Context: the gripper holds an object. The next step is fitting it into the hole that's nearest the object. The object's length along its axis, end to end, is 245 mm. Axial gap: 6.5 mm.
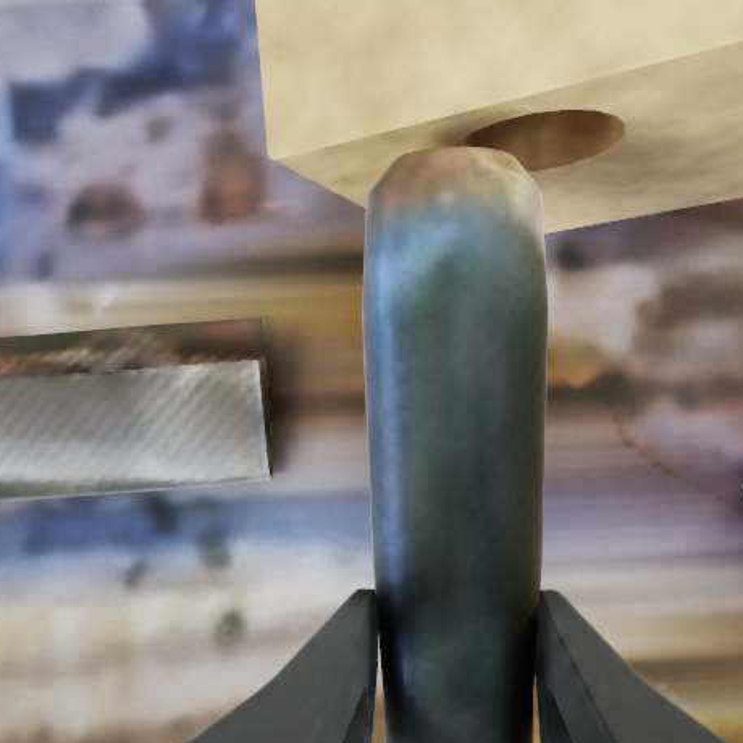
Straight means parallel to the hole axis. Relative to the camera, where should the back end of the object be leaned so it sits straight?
Toward the camera
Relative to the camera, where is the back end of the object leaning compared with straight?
Away from the camera
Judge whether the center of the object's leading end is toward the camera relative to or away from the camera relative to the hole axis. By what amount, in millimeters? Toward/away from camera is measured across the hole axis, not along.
toward, 13.9 mm
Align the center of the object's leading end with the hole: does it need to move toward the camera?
no
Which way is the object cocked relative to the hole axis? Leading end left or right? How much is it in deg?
right, 5°
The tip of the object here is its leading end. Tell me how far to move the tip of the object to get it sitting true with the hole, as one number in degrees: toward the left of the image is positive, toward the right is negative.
5°
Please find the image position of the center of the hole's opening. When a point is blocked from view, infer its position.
[536, 144]
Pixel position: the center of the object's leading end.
[453, 162]
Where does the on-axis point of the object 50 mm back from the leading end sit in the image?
[456, 492]
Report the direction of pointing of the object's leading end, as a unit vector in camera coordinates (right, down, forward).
[-0.01, -1.00, -0.06]
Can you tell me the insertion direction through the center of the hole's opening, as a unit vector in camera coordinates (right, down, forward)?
[-0.09, -1.00, 0.03]
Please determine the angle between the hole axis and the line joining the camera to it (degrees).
69°
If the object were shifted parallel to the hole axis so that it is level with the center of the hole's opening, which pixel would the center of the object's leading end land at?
[449, 120]
